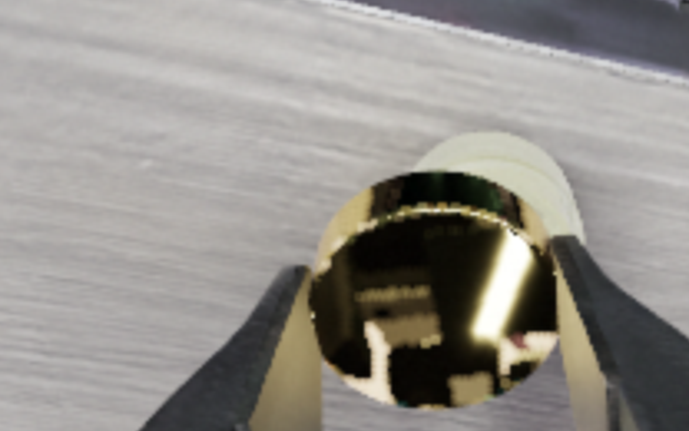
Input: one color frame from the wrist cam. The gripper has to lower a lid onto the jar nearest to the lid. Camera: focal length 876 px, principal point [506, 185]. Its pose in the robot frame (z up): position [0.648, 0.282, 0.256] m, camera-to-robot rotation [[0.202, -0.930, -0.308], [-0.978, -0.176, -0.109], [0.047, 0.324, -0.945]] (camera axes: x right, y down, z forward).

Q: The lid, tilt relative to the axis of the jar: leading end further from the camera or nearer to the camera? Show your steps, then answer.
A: If it were straight, the lid would be seen about 25° from end-on
It's seen about 36° from end-on
Its tail end leans 36 - 25 = 11° further from the camera, so its leading end points nearer to the camera
=> nearer
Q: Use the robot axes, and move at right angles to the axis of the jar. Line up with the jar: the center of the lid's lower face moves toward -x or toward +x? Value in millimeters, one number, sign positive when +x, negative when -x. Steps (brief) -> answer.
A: Move to the right ≈ 13.2 mm, along [0.19, -0.98, 0.00]
Move further from the camera ≈ 11.5 mm, along [-0.98, -0.19, 0.00]
x: 13.2 × 0.19 + 11.5 × -0.98 = -8.8 mm
=> -8.8
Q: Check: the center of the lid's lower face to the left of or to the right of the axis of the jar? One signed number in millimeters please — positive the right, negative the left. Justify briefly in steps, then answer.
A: Leading end at [436, 274], jar at [490, 269]
Gap along the axis ≈ 27.5 mm
Pushed straight on, it lands at [439, 230]
Its miss has a component of 50.4 px to the left
Scale that way ≈ 3.82 px/mm
Offset = 50.4 / 3.82 = 13.2 mm
=> -13.2
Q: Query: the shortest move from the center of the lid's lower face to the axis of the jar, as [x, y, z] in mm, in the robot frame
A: [-8.7, -15.2, 0.0]
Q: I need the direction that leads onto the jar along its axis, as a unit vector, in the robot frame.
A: [0.00, 0.00, -1.00]
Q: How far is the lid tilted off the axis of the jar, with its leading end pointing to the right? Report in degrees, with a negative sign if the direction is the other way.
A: -2
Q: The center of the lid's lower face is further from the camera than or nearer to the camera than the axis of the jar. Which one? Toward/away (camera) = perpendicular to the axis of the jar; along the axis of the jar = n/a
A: nearer
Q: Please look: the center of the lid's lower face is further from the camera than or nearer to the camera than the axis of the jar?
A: nearer
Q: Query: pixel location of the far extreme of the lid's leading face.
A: [438, 365]
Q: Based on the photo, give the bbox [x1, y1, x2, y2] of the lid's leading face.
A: [314, 169, 555, 365]
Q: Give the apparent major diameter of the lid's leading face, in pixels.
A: 241
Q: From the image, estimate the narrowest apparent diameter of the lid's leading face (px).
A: 195
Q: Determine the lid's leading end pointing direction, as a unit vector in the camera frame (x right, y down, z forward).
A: [-0.08, -0.50, 0.86]
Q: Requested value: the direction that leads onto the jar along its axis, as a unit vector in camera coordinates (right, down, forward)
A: [-0.05, -0.32, 0.94]
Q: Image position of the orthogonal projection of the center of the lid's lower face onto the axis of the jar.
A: [494, 318]
